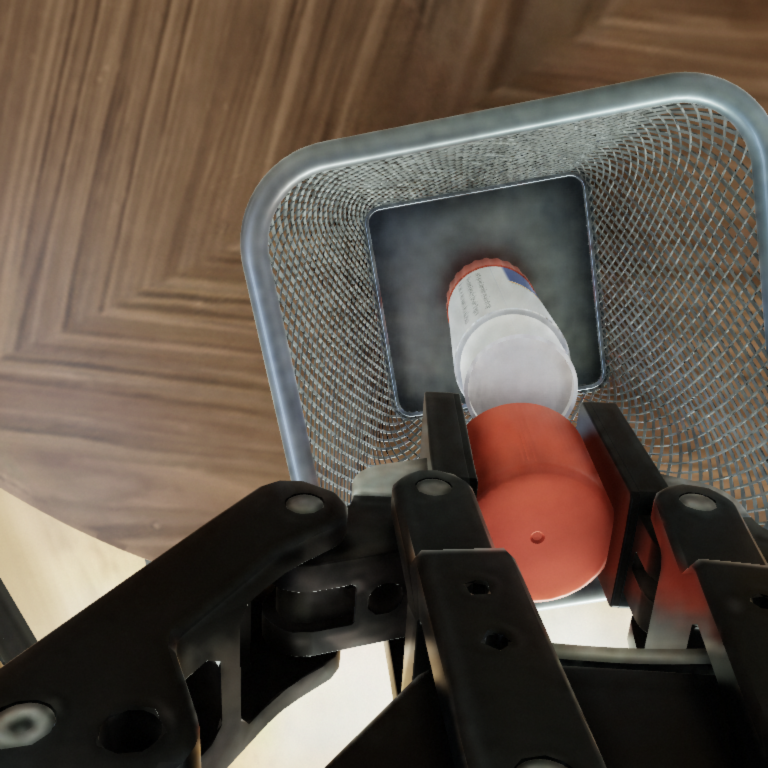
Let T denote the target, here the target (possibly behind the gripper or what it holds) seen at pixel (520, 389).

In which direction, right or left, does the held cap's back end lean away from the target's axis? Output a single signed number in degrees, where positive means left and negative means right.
-0.1

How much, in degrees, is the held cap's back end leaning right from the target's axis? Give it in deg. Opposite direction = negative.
0.1

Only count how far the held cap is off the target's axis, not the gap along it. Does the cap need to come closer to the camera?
Yes.

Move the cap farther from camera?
No

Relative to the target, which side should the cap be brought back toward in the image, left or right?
Right

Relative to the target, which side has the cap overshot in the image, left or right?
Left

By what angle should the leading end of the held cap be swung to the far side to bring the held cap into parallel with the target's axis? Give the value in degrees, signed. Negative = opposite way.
5.9

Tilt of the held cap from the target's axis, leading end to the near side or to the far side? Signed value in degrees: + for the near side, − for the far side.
5.9

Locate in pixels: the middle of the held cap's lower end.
(517, 466)

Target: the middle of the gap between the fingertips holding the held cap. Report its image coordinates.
(514, 444)

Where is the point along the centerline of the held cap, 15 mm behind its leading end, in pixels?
(528, 505)

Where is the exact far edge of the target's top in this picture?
(536, 440)

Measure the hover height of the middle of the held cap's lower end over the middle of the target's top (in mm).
14

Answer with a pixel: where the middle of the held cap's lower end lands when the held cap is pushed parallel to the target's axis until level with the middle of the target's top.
(510, 442)

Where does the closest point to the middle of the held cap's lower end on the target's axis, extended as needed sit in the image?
(528, 409)
